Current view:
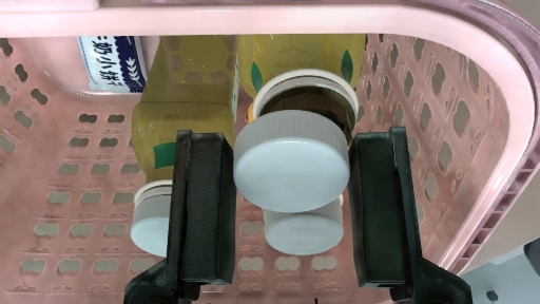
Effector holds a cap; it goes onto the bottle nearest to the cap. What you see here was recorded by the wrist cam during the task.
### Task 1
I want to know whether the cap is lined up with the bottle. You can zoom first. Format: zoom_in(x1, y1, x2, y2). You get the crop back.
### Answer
zoom_in(150, 30, 390, 270)
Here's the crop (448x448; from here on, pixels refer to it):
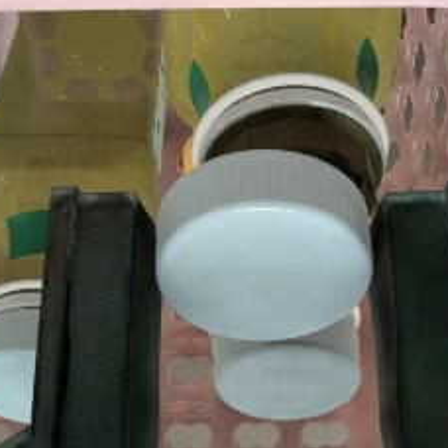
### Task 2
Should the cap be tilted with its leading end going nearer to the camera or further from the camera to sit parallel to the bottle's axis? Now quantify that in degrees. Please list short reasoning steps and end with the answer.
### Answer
If it were straight, the cap would be seen about 48° from end-on
It's seen about 47° from end-on
Its rear end leans 48 - 47 = 1° nearer to the camera, so its leading end points further from the camera
Answer: 1° nearer
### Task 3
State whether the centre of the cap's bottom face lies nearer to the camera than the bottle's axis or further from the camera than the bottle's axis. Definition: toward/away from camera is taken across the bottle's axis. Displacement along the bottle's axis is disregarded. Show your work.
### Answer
Leading end at (262, 227), bottle at (294, 208)
Gap along the axis ≈ 11.1 mm
Pushed straight on, it lands at (260, 185)
Its miss has a component of 25.1 px nearer to the camera
Scale that way ≈ 3.53 px/mm
Offset = 25.1 / 3.53 = 7.1 mm
Answer: Nearer
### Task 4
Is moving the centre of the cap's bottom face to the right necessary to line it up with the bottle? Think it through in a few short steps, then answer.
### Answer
Leading end at (262, 227), bottle at (294, 208)
Gap along the axis ≈ 11.1 mm
Pushed straight on, it lands at (260, 185)
Its miss has a component of 32.7 px to the left
Scale that way ≈ 5.07 px/mm
Offset = 32.7 / 5.07 = 6.4 mm
Answer: Yes
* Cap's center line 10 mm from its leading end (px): (263, 269)
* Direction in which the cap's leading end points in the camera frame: [0.01, -0.73, 0.68]
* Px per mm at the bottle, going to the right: 5.0
